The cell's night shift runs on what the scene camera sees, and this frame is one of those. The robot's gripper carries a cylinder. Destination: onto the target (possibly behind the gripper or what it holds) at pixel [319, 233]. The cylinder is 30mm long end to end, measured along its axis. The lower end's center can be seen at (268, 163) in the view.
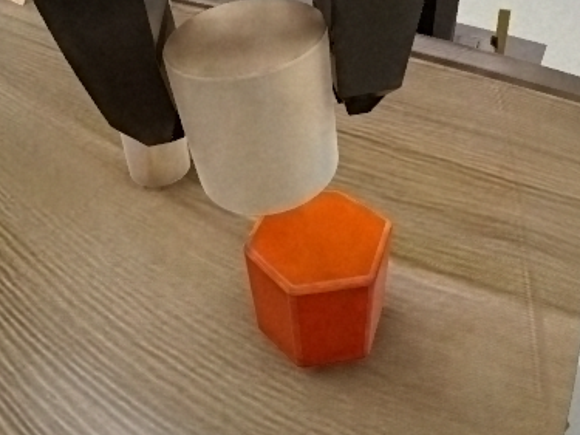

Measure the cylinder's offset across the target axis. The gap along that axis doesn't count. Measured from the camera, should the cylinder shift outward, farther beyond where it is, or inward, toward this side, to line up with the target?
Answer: Outward
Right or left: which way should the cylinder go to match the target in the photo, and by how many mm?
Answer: Right, 11 mm
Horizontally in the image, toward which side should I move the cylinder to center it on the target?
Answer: The right.
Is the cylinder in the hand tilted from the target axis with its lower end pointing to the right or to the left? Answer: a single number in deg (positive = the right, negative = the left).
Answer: 6
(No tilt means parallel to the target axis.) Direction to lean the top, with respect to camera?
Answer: Away from the camera.
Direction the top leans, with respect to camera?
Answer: Toward the camera.
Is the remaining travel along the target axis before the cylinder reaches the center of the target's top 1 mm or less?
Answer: no
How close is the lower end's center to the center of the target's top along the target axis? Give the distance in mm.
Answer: 36 mm
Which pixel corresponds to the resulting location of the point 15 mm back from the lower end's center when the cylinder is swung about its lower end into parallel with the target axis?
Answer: (264, 99)
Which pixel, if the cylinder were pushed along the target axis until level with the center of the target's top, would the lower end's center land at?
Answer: (279, 277)
